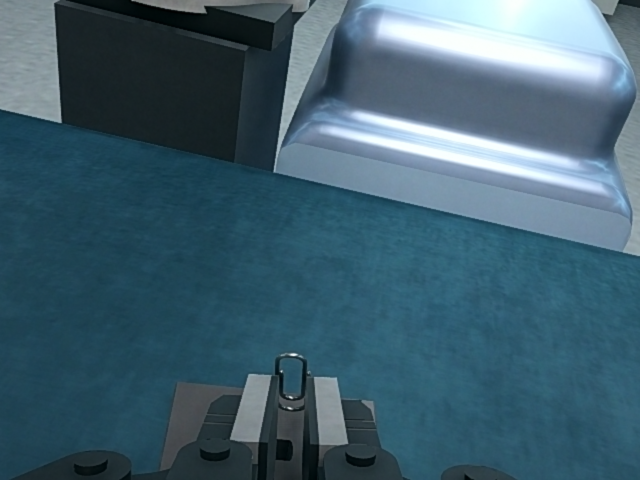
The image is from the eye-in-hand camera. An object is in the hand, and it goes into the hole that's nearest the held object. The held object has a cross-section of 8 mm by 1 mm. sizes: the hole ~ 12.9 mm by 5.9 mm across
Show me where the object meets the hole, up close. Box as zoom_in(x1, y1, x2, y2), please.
zoom_in(160, 240, 400, 480)
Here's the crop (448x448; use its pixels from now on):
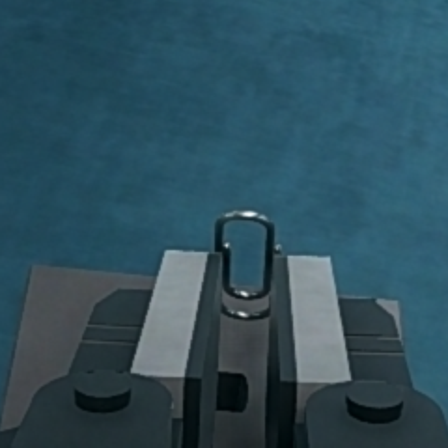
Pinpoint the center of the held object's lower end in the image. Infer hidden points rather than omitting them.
(245, 317)
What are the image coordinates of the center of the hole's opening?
(197, 388)
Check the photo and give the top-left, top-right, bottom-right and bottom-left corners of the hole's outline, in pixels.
(148, 364), (248, 374), (247, 413), (144, 404)
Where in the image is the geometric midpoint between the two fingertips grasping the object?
(242, 356)
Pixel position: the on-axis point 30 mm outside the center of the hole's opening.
(228, 223)
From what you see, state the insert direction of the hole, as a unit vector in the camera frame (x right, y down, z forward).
[-0.16, 0.80, 0.58]
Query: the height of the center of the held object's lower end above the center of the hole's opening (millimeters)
3.3 mm
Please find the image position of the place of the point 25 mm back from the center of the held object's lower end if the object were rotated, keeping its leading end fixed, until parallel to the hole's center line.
(273, 180)
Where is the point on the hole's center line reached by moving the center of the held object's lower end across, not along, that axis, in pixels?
(200, 372)
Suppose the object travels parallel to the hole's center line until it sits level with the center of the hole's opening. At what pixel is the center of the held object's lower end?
(241, 334)
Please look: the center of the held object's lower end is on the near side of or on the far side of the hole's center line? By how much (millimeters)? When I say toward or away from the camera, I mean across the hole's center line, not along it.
Far side, 9.9 mm
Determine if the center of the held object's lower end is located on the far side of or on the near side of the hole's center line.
Far side
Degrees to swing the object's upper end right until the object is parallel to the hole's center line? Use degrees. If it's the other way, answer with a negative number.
4.6
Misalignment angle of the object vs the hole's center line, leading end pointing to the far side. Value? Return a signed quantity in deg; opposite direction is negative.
16.9
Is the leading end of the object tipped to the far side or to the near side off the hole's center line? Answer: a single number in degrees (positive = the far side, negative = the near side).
16.9
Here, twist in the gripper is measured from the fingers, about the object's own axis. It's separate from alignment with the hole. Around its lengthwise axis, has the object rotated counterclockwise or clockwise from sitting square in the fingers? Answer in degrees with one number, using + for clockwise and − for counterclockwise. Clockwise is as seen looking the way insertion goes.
2.2
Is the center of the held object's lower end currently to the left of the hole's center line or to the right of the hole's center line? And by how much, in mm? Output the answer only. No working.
Right, 4.2 mm
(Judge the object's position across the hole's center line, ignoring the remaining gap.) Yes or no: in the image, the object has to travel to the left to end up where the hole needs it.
Yes
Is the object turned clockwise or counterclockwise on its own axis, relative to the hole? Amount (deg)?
Clockwise, 2.5°
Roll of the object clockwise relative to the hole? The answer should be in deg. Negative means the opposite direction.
2.5
